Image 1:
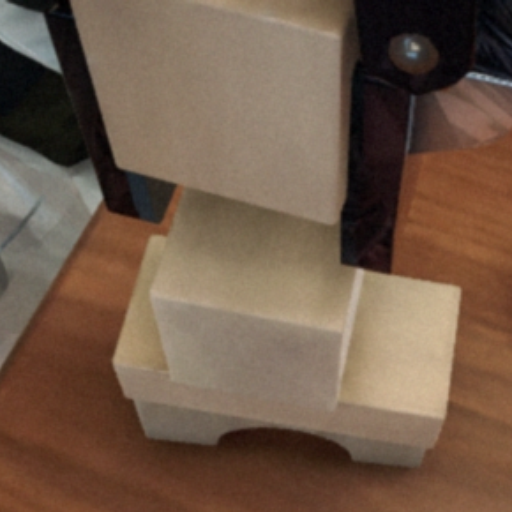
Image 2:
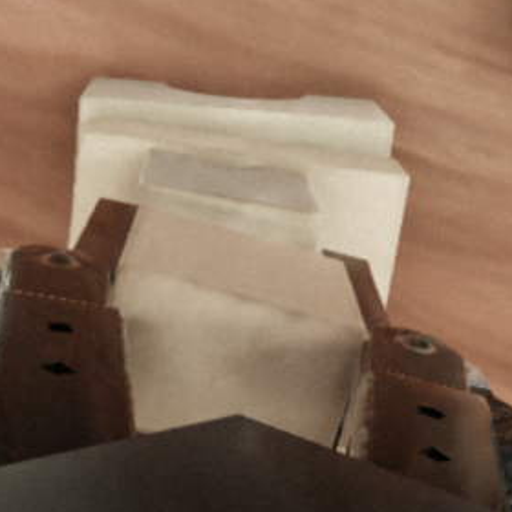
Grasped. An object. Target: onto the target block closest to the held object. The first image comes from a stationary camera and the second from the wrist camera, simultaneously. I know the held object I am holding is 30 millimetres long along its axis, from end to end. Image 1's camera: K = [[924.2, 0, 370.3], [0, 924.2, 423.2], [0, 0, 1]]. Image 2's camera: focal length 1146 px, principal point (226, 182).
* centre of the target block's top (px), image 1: (267, 233)
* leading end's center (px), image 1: (261, 116)
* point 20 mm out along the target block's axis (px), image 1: (263, 143)
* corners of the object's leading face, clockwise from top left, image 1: (195, 16), (396, 68), (335, 229), (114, 169)
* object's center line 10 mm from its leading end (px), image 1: (257, 56)
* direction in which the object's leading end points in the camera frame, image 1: [-0.06, 0.43, 0.90]
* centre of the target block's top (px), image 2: (215, 286)
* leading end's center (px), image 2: (214, 328)
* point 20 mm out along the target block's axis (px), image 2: (216, 330)
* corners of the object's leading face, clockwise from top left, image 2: (140, 202), (345, 260), (285, 448), (86, 394)
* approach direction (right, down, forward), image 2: [-0.02, -0.22, 0.98]
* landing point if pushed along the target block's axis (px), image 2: (213, 277)
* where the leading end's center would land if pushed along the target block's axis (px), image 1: (265, 224)
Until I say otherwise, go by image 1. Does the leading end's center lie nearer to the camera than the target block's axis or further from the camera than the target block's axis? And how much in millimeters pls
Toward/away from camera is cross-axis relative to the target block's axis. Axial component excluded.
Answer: further, 2 mm
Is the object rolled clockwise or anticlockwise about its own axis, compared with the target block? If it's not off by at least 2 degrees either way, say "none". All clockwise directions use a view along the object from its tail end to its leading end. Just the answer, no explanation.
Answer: clockwise
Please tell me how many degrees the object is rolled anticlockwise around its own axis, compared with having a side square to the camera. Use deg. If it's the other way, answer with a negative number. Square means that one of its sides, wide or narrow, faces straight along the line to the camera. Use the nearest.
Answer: -21.8
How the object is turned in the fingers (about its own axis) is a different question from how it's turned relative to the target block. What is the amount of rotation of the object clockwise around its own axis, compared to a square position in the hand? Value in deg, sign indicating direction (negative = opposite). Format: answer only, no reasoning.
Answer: 2.5
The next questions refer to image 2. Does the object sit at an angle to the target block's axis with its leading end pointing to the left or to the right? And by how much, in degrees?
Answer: right, 1.3 degrees
